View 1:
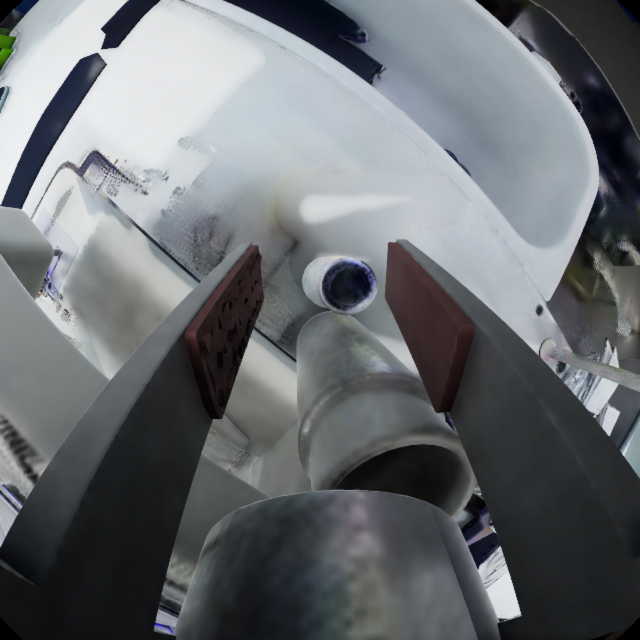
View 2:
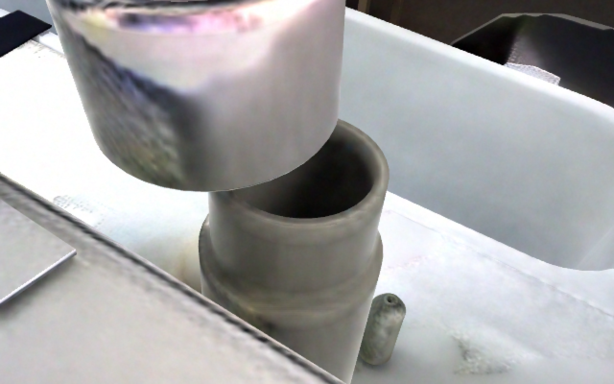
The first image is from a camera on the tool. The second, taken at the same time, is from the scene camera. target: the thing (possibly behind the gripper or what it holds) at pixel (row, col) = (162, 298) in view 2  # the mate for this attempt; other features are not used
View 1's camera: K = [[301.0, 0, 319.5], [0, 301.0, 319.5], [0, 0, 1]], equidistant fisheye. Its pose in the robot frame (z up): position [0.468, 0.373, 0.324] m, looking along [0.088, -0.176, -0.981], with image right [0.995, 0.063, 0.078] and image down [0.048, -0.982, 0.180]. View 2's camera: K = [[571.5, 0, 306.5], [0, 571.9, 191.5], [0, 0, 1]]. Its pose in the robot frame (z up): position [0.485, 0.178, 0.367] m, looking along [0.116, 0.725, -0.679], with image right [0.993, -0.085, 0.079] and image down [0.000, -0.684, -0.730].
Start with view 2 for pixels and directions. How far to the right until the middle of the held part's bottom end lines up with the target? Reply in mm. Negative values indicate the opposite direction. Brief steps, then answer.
Leading end at (217, 105), target at (298, 162)
Gap along the axis ≈ 21.3 mm
Pushed straight on, it lands at (219, 167)
Its miss has a component of 78.8 px to the left
Scale that way ≈ 3.46 px/mm
Offset = 78.8 / 3.46 = 22.8 mm
So: 22.8
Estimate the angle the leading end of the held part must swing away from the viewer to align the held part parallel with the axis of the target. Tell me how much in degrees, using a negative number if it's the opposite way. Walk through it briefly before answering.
Leading end at (217, 105)
20 mm back along its center line: (208, 37)
If it were straight, that would be at (215, 35)
The difference has a component of 2.1 px toward the viewer
At about 2.08 px/mm, that's 2.1 / 2.08 = 1.0 mm
Its tail end leans asin(1.0 / 20) = 3° that way, so its leading end points away from the viewer
So: -3
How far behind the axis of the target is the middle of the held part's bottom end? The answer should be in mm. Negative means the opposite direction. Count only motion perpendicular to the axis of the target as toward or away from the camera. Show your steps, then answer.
View 2: leading end at (217, 105), target at (298, 162)
View 1: leading end at (334, 570), target at (401, 503)
Let g be the gap along the axis, d the offset away from view 2's camera, and s the offset to the right in view 2
s ≈ -22.8 mm
In view 2 it looks 12.8 mm out along the axis: 0.77 g + 0.64 d + 0.06 s = 12.8
In view 1 it looks 10.9 mm out along the axis: 0.76 g - 0.56 d + 0.32 s = 10.9
Solving: g = 21.3 mm, d = -3.5 mm
So: -3.5
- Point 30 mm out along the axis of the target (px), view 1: (434, 580)
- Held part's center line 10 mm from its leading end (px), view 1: (335, 604)
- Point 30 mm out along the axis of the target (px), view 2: (306, 73)
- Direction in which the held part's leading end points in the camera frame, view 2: [-0.01, 0.69, 0.72]
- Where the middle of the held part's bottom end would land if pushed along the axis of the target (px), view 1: (326, 514)
